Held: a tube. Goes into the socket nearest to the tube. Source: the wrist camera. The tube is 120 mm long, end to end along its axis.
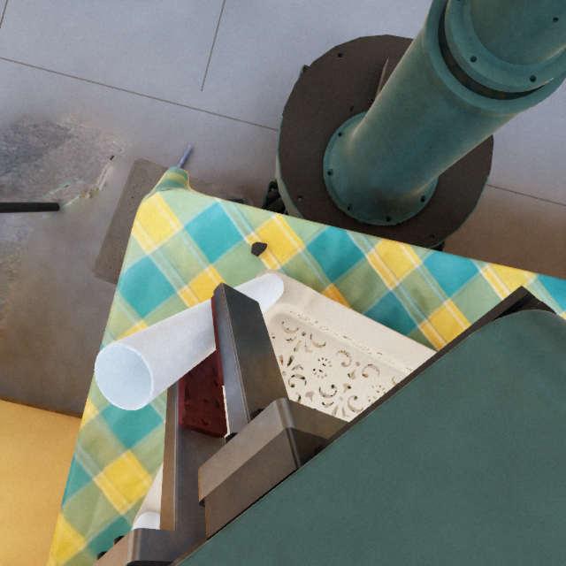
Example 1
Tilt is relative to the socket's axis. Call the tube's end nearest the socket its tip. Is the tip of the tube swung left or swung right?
It's swung right.
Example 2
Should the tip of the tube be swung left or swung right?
It should be swung left.
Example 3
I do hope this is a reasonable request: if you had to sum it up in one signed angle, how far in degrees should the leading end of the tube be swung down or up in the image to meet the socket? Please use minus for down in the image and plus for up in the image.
-11°
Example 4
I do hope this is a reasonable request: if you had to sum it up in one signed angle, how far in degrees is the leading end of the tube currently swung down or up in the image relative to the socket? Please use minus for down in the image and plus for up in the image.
+11°
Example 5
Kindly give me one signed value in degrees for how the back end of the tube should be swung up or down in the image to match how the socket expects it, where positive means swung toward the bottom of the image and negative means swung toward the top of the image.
-11°
